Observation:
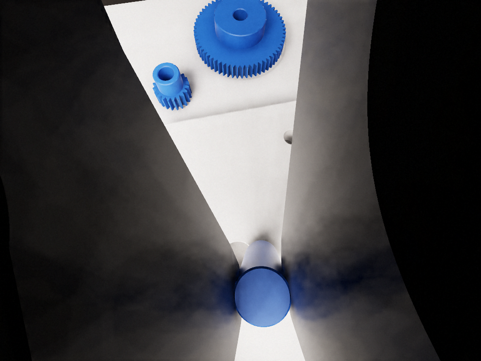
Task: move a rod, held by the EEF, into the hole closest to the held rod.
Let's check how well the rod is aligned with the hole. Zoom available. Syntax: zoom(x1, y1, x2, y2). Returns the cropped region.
zoom(200, 220, 320, 340)
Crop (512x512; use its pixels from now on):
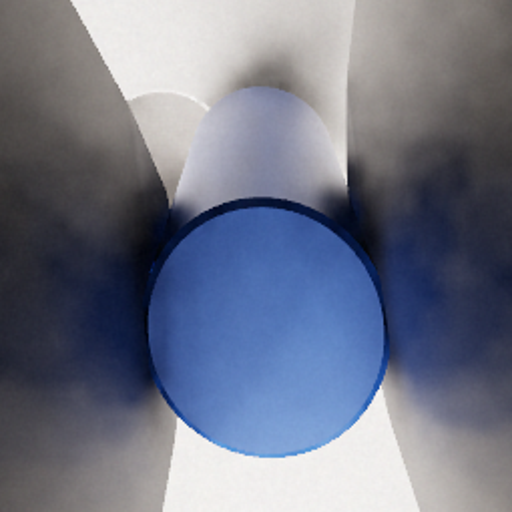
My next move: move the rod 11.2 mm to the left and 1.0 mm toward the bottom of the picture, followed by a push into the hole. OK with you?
Not yet. Swing the rod's back end 6 degrees to the right and 9 degrees toward the top of the picture, pivoting on its leading end. Then make that move, and push it straight in.
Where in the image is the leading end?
[261, 158]
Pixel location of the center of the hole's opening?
[162, 165]
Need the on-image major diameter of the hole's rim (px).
152 px
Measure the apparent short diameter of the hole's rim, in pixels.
144 px
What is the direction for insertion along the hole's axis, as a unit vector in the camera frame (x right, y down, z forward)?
[-0.02, 0.25, 0.97]
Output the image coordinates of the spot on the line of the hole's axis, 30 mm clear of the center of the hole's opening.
[166, 189]
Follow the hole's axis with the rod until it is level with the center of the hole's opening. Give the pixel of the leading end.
[258, 156]
